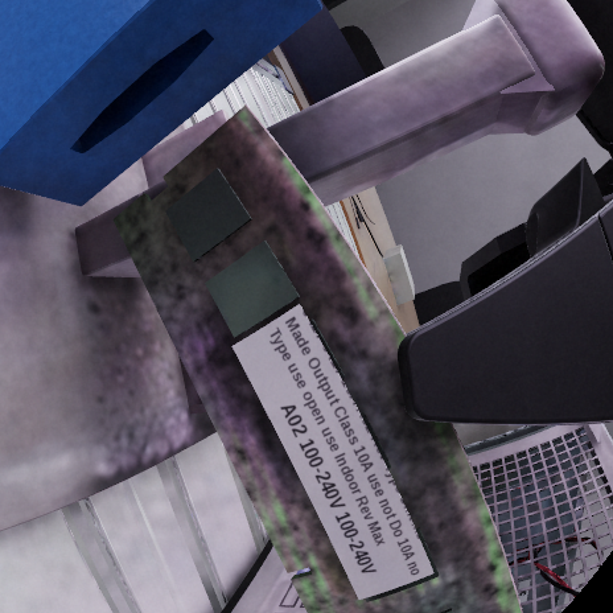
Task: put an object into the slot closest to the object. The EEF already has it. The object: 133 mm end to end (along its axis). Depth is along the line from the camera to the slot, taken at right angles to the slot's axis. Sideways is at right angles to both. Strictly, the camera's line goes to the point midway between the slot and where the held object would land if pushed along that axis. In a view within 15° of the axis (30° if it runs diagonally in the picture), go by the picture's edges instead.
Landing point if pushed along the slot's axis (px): x=139, y=96
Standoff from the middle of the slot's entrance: 17.5 mm
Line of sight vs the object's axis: 60.6 degrees
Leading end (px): x=178, y=165
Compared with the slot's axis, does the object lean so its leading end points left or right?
Left
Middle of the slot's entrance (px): x=139, y=95
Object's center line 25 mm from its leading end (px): x=253, y=291
